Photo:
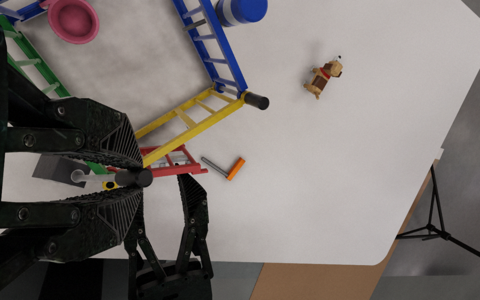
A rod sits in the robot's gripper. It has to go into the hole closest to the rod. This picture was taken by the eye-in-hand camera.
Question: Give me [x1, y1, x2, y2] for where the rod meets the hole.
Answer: [20, 130, 120, 230]
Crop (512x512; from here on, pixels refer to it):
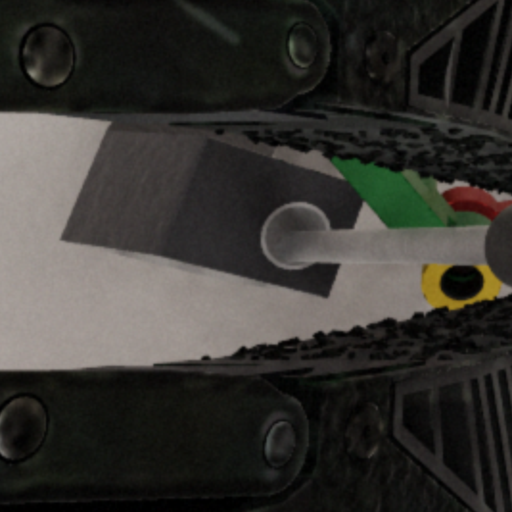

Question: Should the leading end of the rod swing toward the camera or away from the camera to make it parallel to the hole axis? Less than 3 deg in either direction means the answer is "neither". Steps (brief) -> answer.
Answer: If it were straight, the rod would be seen about 26° from end-on
It's seen about 16° from end-on
Its back end leans 26 - 16 = 10° toward the camera, so its leading end points away from the camera
Answer: Toward

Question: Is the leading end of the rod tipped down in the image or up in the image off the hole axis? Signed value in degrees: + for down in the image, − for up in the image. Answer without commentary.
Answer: +3

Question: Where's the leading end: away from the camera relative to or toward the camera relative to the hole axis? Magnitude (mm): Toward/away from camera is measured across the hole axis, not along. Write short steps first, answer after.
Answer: Leading end at (284,246), hole at (296,235)
Gap along the axis ≈ 0.9 mm
Pushed straight in, it lands at (281,246)
Its miss has a component of 12.0 px toward the camera
Scale that way ≈ 5.15 px/mm
Offset = 12.0 / 5.15 = 2.3 mm
Answer: Toward, 2.3 mm
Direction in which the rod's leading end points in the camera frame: [-0.73, 0.07, 0.68]
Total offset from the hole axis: 3.4 mm
